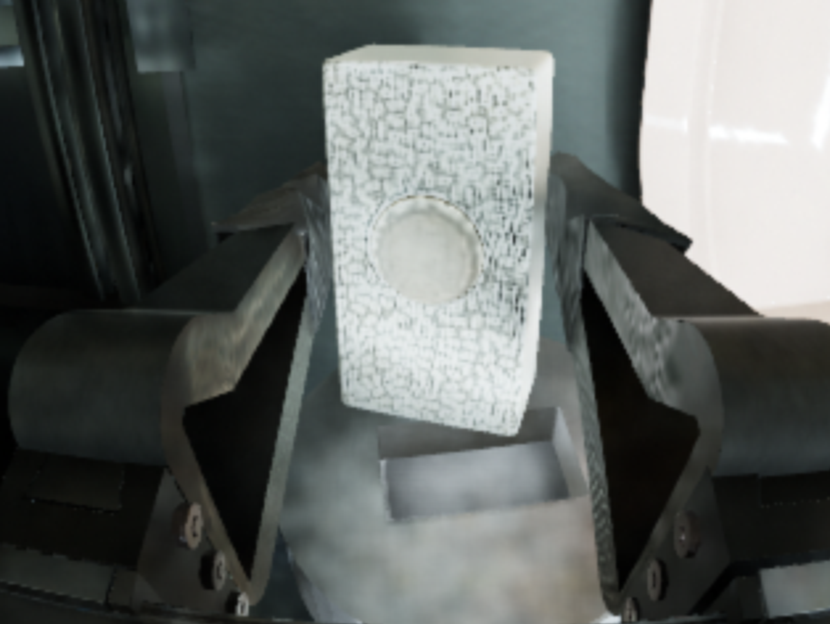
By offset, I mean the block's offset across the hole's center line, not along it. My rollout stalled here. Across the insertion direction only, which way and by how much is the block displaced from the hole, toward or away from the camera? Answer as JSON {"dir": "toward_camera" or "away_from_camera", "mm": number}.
{"dir": "away_from_camera", "mm": 12}
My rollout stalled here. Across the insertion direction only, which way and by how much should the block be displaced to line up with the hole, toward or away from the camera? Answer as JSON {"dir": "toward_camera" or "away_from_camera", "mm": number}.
{"dir": "toward_camera", "mm": 12}
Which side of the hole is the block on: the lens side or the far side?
the far side
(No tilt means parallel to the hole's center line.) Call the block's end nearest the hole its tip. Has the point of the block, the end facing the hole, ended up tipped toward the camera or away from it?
Toward the camera
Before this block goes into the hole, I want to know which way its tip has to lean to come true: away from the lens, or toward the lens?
Away from the lens
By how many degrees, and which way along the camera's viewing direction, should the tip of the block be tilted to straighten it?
11° away from the camera
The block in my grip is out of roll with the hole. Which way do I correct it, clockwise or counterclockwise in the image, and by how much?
Counterclockwise, by 25°.
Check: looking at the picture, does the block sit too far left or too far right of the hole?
Too far left
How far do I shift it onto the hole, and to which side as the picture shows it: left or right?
9 mm to the right
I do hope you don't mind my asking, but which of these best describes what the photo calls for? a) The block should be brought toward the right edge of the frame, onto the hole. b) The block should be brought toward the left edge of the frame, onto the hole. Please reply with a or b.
a
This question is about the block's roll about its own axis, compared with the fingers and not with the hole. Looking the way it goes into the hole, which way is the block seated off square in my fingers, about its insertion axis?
Clockwise
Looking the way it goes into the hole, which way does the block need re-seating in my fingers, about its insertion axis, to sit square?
Counterclockwise
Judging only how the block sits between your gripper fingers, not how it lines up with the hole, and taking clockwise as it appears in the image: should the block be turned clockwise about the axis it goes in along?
No
